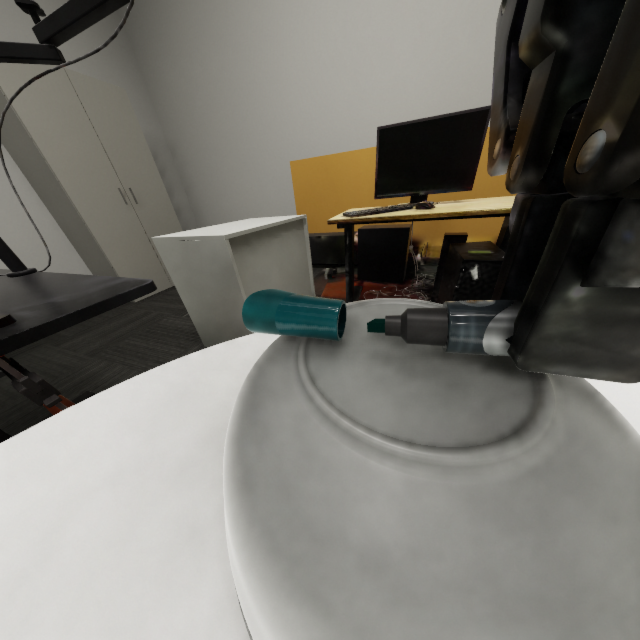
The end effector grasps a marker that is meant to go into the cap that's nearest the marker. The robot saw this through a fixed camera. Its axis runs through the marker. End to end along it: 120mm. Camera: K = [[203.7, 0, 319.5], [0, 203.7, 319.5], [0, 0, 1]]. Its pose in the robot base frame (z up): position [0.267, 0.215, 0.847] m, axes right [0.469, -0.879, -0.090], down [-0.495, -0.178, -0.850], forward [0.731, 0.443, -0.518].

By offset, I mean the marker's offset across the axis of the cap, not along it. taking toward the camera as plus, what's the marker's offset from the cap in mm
+3.0 mm

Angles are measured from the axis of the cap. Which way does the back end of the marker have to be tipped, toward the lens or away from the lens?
Away from the lens

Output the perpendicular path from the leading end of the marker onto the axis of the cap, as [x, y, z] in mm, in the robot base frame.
[2.9, 0.5, -0.9]

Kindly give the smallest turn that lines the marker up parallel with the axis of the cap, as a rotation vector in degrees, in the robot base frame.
[7, 1, 1]

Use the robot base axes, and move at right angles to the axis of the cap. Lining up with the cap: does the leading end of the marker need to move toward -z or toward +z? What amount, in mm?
-z, 0.9 mm

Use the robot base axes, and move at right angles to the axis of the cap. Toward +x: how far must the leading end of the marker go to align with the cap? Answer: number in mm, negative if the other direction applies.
+2.9

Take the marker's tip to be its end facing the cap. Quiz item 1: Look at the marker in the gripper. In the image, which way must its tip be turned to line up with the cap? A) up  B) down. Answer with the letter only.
A
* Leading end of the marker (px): (367, 326)
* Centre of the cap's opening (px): (342, 320)
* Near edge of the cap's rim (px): (338, 320)
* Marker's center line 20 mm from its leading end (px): (429, 327)
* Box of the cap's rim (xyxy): [337, 303, 346, 337]
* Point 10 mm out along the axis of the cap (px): (367, 323)
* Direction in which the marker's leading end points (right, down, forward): [-0.92, -0.01, 0.39]
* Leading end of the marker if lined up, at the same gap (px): (368, 323)
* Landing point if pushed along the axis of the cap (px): (340, 322)
